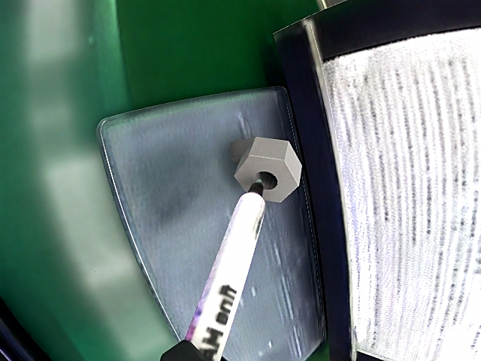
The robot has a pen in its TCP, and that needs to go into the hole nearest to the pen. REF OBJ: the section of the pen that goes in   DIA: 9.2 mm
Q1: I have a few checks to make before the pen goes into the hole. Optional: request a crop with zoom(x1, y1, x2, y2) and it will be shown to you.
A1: zoom(210, 130, 310, 230)
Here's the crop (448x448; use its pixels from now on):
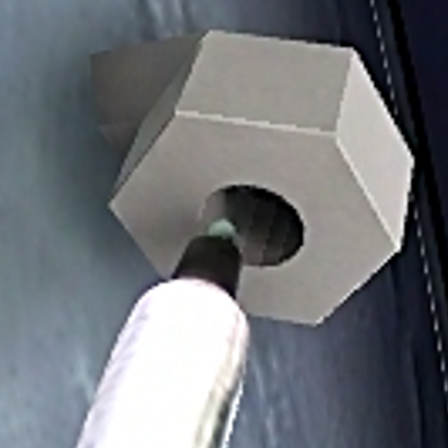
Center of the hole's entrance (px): (250, 227)
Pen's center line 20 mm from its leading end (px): (190, 330)
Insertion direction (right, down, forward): [0.27, -0.66, 0.70]
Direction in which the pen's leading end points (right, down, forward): [0.27, -0.67, 0.70]
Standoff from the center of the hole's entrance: 0.1 mm
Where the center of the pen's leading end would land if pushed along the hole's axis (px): (224, 223)
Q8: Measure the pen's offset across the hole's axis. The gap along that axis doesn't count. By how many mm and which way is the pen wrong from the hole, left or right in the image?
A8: 3.6 mm left
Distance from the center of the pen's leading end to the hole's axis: 3.7 mm
